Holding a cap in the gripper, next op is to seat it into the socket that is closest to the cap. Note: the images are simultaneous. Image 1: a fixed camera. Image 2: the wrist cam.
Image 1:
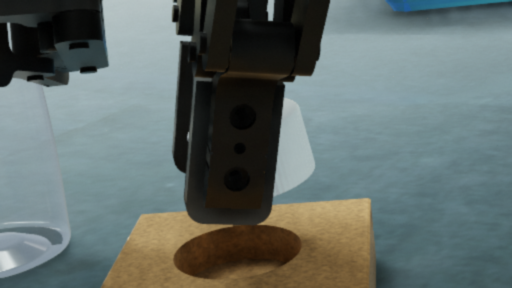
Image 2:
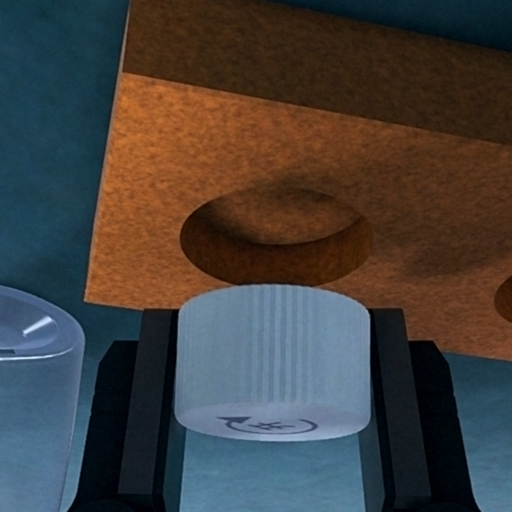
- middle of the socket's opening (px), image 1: (237, 250)
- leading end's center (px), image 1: (259, 179)
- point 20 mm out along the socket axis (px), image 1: (228, 184)
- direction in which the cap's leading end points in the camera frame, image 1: [0.26, 0.91, 0.32]
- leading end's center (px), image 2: (273, 316)
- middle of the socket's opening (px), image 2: (276, 243)
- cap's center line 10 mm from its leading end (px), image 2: (272, 374)
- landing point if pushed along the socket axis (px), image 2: (275, 217)
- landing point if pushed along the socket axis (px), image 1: (268, 244)
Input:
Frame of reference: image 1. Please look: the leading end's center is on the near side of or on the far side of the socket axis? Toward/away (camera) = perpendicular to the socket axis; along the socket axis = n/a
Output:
far side
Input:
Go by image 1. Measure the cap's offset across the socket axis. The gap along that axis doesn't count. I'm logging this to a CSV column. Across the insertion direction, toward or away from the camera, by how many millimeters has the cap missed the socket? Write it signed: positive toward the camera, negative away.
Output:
-1.2
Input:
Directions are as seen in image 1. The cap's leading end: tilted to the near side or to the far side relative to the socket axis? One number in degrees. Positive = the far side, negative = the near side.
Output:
1
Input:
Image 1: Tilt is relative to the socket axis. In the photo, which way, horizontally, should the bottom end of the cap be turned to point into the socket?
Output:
Left
